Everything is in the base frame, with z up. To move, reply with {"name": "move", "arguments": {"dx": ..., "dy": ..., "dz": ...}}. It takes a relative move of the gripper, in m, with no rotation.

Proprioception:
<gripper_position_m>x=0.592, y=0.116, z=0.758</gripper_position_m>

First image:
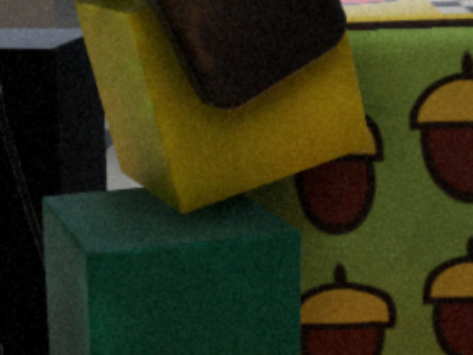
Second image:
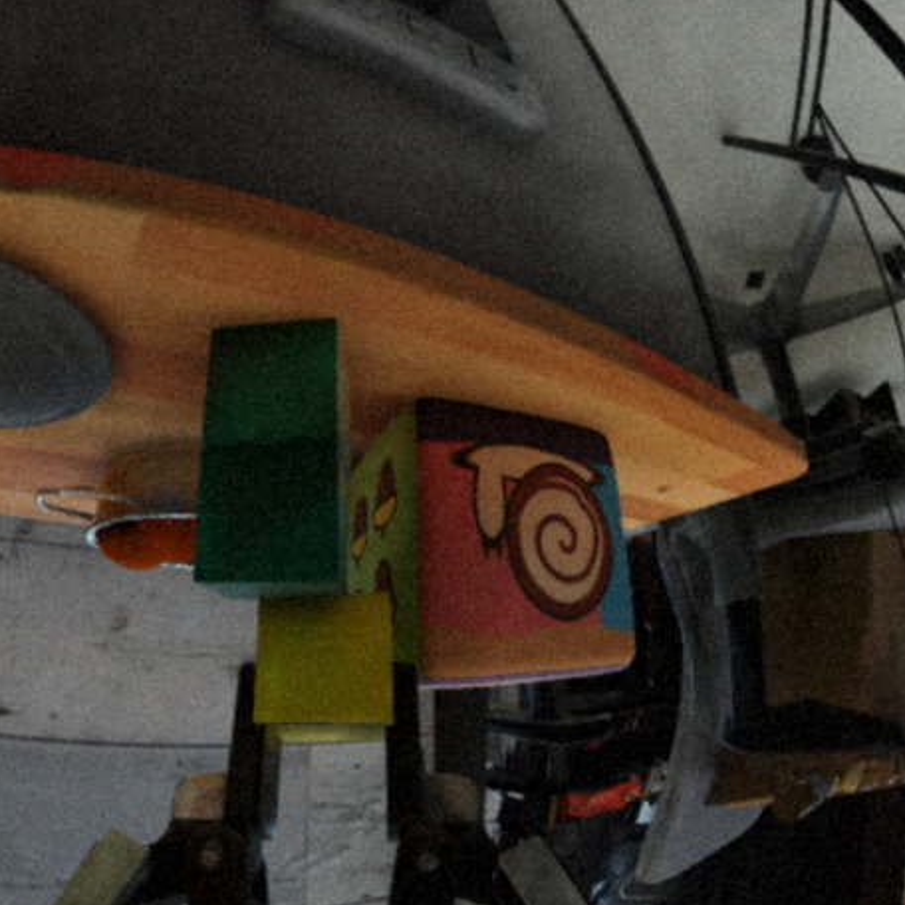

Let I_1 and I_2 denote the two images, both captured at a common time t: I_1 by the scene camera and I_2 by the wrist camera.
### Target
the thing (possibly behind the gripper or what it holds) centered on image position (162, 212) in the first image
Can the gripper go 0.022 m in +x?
{"name": "move", "arguments": {"dx": 0.022, "dy": 0.000, "dz": 0.000}}

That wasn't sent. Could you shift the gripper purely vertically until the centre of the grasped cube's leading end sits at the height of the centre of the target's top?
{"name": "move", "arguments": {"dx": 0.000, "dy": 0.000, "dz": -0.004}}
